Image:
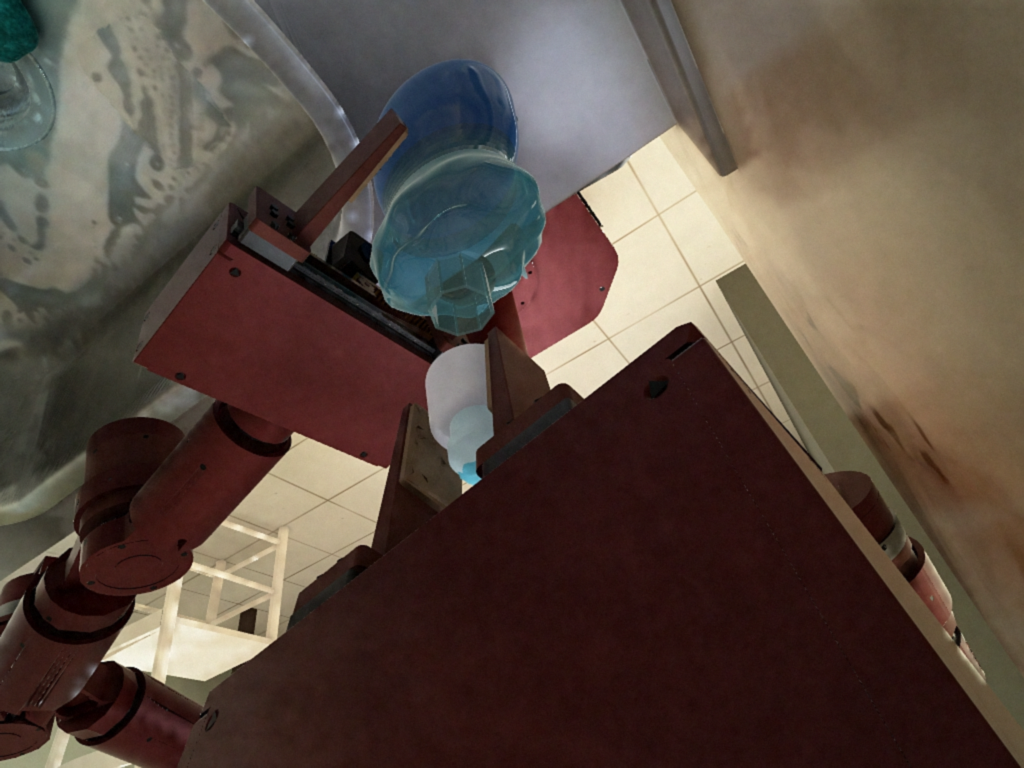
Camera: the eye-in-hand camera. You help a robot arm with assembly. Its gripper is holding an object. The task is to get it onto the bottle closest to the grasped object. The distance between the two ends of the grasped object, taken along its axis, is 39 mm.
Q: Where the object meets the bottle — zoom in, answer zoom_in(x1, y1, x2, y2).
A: zoom_in(330, 190, 660, 520)
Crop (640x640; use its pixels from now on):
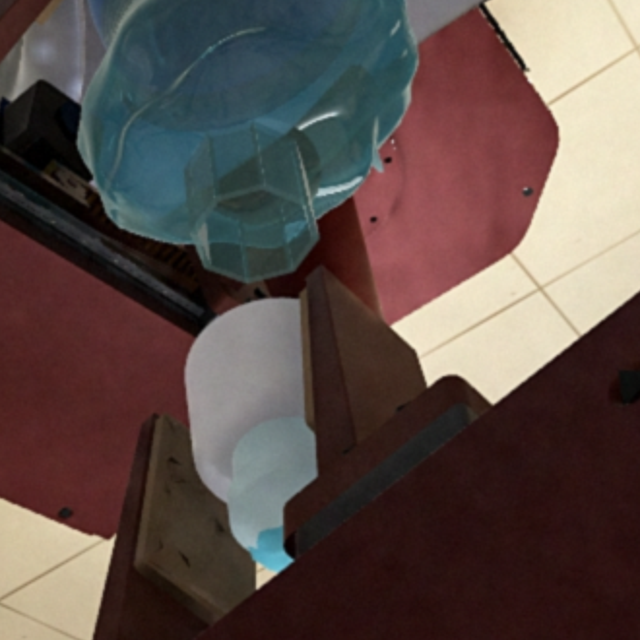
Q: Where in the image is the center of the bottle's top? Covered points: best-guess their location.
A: (255, 235)
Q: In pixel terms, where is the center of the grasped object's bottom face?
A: (274, 371)
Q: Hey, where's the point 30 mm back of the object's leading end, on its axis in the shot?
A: (296, 489)
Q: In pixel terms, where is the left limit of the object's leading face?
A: (186, 385)
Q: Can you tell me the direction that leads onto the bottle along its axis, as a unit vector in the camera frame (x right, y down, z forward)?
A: [-0.16, -0.73, 0.66]
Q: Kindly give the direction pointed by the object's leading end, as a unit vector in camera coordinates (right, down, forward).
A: [-0.17, -0.62, 0.77]
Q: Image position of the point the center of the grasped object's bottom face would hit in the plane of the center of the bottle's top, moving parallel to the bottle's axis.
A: (253, 234)
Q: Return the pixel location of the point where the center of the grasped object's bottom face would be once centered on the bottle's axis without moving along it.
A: (276, 372)
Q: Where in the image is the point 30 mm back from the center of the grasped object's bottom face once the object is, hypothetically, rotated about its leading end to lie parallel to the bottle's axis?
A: (295, 509)
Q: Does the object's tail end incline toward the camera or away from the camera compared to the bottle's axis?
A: Toward
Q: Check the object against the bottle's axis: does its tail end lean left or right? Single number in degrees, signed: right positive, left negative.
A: +1
